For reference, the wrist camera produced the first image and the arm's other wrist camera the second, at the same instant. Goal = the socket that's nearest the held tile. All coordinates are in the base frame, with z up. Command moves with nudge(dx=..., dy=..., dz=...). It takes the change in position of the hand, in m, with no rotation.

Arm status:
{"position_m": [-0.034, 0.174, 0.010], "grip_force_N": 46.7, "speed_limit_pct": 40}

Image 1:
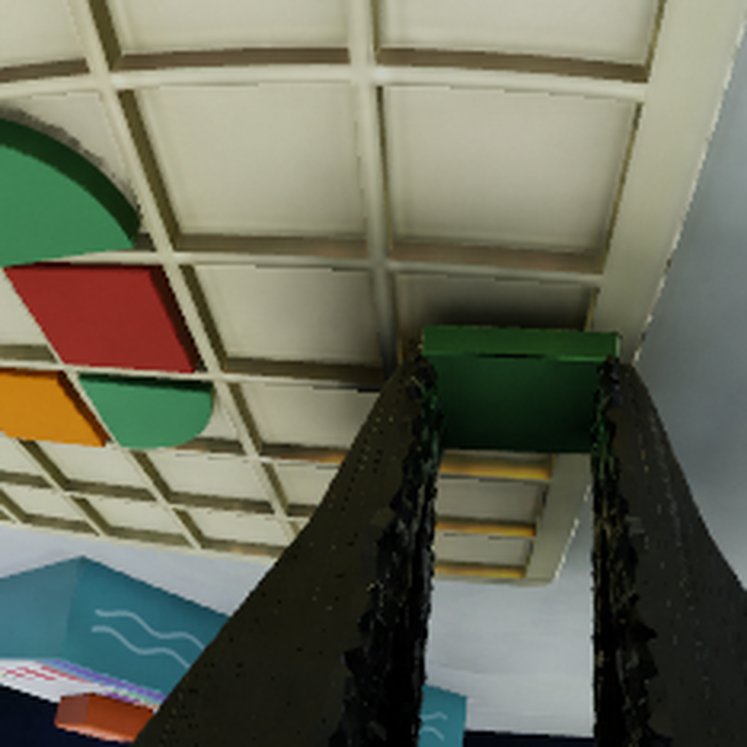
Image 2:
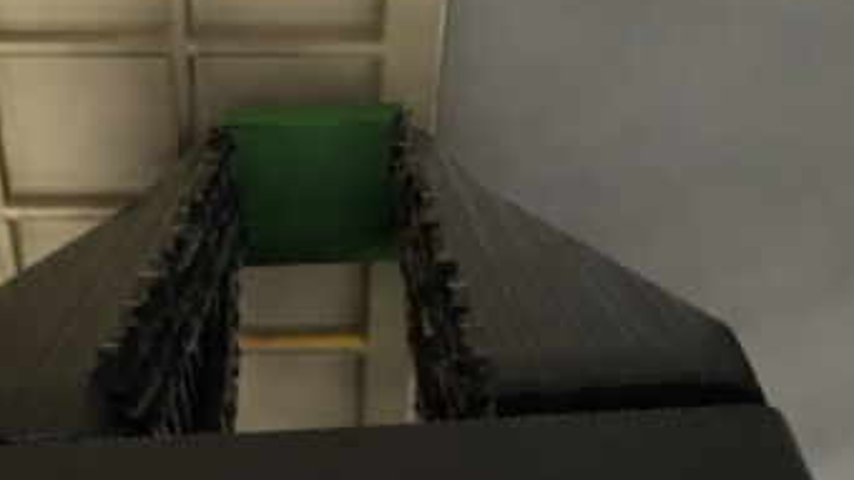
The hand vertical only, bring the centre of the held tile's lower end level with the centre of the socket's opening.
nudge(dx=0.000, dy=0.000, dz=-0.003)
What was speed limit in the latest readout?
40%
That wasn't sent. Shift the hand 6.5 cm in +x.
nudge(dx=0.065, dy=0.000, dz=0.000)
